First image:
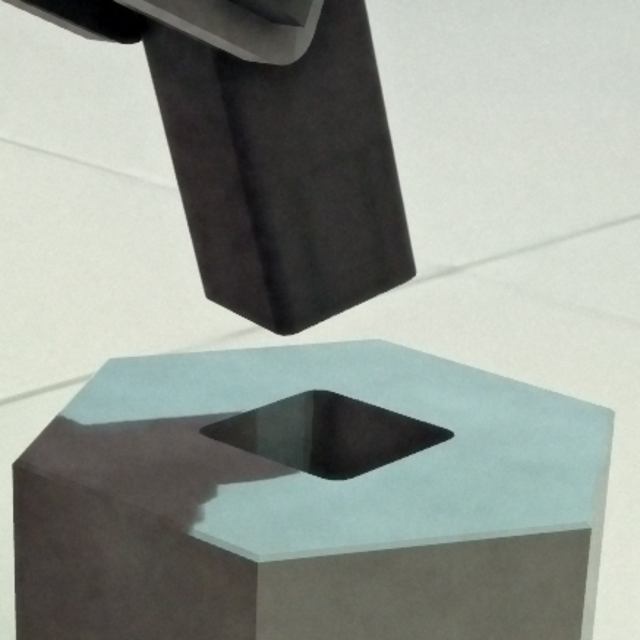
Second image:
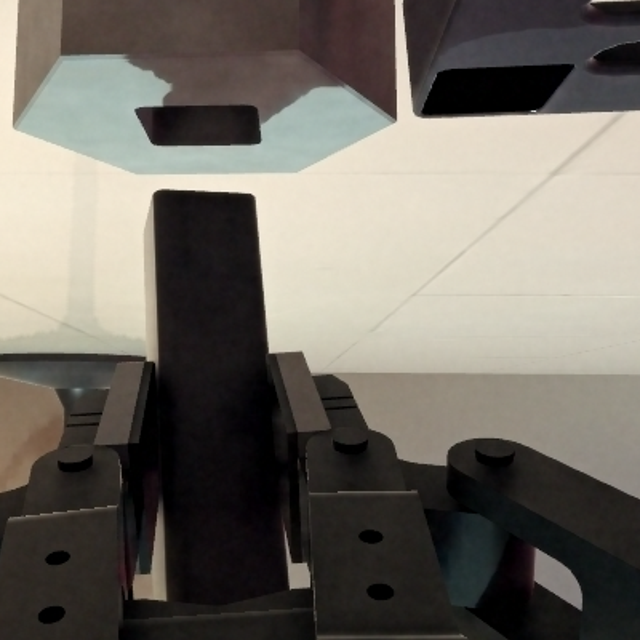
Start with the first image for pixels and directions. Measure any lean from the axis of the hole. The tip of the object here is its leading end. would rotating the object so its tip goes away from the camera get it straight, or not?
no
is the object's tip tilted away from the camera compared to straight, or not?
yes
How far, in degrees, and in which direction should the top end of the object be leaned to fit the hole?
13° to the right
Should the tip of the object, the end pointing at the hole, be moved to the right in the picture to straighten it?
No
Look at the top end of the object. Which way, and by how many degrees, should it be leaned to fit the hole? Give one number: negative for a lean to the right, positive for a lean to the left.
-13°
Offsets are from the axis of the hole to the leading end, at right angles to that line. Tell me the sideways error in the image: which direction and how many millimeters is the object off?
Left, 3 mm
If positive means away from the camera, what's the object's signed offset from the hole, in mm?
-4 mm
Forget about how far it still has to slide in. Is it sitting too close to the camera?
Yes
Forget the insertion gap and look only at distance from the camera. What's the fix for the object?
Move it away from the camera.
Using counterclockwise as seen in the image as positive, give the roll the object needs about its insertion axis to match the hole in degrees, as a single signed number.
16
